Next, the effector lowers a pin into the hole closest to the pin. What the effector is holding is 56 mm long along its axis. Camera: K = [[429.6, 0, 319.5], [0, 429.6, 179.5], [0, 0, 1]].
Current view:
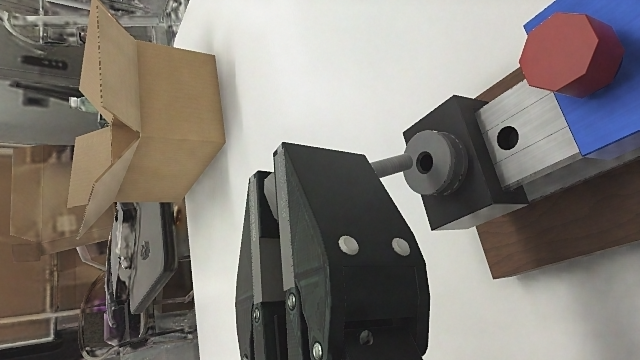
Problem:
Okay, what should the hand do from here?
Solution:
Swing the pin's tail end 14 degrees toward the top of the picture and 5 degrees away from the viewer, pivoting on its leading end. Then slide it straight in.
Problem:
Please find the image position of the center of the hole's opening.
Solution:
(424, 162)
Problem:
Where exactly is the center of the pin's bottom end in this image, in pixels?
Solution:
(408, 161)
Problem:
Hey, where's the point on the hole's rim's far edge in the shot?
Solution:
(417, 162)
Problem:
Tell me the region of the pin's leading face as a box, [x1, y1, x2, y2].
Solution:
[401, 152, 414, 169]
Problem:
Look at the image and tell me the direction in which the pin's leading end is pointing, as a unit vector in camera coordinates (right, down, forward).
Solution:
[0.78, -0.21, 0.59]
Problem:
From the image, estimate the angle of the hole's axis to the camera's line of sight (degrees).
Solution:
44 degrees
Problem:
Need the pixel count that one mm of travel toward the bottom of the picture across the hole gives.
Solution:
2.7
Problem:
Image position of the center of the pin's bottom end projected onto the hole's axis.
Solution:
(407, 161)
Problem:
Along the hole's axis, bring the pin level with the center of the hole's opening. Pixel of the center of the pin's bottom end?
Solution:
(425, 162)
